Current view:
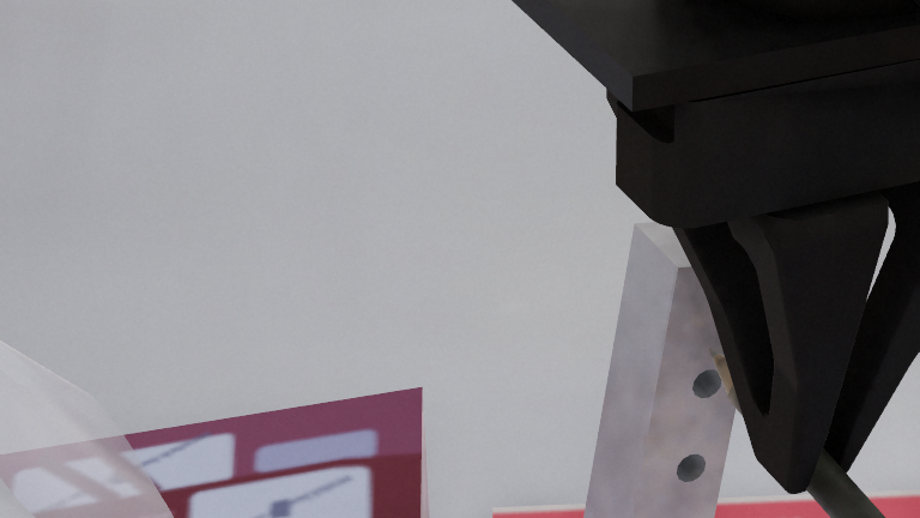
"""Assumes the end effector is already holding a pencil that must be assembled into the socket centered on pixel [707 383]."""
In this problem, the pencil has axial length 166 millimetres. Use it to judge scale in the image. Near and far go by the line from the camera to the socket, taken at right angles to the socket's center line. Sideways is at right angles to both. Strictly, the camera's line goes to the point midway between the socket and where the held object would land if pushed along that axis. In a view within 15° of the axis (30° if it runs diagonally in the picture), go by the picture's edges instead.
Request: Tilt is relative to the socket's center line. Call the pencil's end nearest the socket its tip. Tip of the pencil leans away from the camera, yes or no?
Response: No
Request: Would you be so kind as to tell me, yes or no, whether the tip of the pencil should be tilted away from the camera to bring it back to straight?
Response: Yes
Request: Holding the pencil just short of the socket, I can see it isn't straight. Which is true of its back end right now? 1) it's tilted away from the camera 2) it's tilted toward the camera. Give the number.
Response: 1
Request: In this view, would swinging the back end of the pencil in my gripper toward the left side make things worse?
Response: Yes
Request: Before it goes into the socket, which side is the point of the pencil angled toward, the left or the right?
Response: It's angled toward the right.
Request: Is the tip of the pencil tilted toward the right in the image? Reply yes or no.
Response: yes
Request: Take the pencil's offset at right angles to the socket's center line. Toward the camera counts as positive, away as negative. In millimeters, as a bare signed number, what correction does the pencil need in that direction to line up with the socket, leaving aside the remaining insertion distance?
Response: -7
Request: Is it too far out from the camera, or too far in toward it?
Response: Too far in toward the camera, 7 mm.
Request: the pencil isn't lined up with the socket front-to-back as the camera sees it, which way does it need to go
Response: back, away from the camera
